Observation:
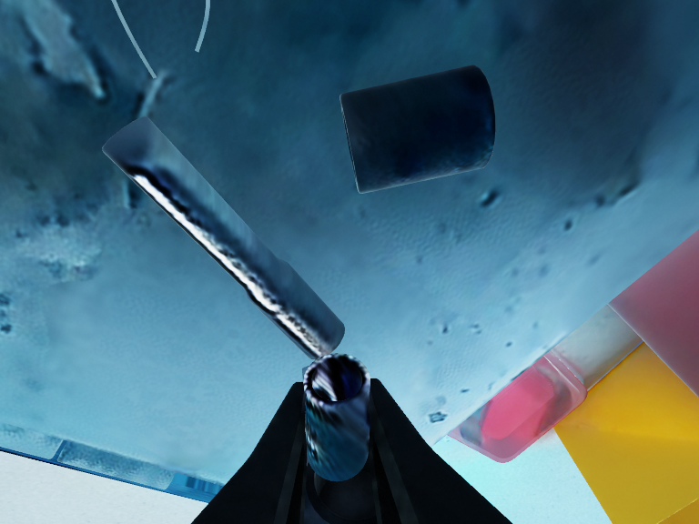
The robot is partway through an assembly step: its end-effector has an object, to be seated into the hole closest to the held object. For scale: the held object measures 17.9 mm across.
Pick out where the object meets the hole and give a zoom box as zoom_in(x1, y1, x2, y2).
zoom_in(220, 284, 460, 524)
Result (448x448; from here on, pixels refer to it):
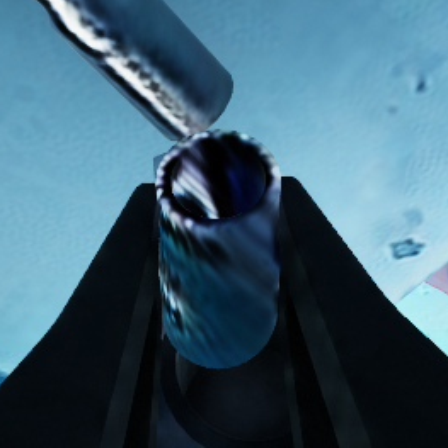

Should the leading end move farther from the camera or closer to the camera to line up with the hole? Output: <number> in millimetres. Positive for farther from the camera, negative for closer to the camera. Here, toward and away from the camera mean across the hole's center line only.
-5.7

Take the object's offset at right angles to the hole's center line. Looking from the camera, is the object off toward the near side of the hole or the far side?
Far side

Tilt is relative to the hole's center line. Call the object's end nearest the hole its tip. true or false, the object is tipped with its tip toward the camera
false

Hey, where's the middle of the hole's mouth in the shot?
[252, 356]

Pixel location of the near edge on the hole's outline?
[253, 441]

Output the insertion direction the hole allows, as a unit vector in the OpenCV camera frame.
[-0.01, 0.87, 0.50]

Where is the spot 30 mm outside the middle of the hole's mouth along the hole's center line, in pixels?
[256, 223]

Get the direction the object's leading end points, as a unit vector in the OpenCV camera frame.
[-0.01, 0.83, 0.56]

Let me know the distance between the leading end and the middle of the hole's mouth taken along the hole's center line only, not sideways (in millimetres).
3.0 mm

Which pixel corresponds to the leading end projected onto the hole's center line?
[253, 345]

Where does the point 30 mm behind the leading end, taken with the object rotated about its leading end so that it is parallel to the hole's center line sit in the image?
[218, 174]

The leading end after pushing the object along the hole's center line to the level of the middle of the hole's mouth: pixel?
[220, 320]
